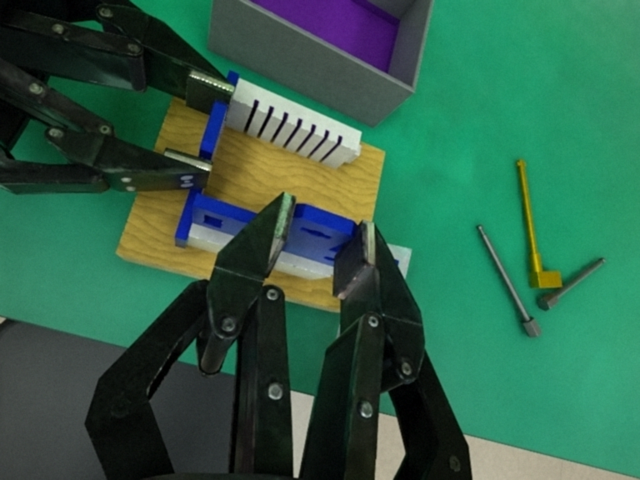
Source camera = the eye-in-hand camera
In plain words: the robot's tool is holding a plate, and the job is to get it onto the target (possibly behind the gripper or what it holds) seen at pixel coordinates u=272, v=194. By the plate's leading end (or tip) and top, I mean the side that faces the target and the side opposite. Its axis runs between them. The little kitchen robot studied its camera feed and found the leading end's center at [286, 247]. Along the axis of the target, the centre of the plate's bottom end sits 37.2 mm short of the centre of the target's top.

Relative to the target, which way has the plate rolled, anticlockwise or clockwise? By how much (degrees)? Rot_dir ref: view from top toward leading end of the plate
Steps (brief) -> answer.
Across its leading end, its midline runs from [194, 217] to [367, 272]
Matched to the target, that would run from [193, 220] to [368, 270]
So it's rolled about 1° clockwise
Final answer: 1° clockwise
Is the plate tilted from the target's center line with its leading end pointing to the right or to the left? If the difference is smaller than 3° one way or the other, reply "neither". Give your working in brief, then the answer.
Leading end at [286, 247]
50 mm back along its center line: [315, 228]
If it were straight, that would be at [319, 231]
The difference has a component of 4.4 px to the left
At about 2.25 px/mm, that's 4.4 / 2.25 = 2.0 mm
Its top leans asin(2.0 / 50) = 2° that way, so its leading end points to the right
Final answer: neither
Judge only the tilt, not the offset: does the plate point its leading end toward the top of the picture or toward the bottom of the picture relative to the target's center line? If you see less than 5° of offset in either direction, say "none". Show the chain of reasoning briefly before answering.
Leading end at [286, 247]
50 mm back along its center line: [315, 228]
If it were straight, that would be at [319, 231]
The difference has a component of 2.7 px toward the top of the picture
At about 2.36 px/mm, that's 2.7 / 2.36 = 1.1 mm
Its top leans asin(1.1 / 50) = 1° that way, so its leading end points toward the bottom of the picture
Final answer: none
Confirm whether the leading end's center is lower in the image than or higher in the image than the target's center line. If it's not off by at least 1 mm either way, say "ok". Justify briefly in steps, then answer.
Leading end at [286, 247], target at [272, 194]
Gap along the axis ≈ 37.2 mm
Pushed straight on, it lands at [270, 254]
Its miss has a component of 60.5 px toward the bottom of the picture
Scale that way ≈ 1.51 px/mm
Offset = 60.5 / 1.51 = 40.1 mm
Final answer: Lower
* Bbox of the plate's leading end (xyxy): [192, 212, 368, 277]
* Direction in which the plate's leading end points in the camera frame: [-0.32, 0.18, 0.93]
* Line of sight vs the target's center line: 21°
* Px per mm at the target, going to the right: 1.5
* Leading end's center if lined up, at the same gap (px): [287, 176]
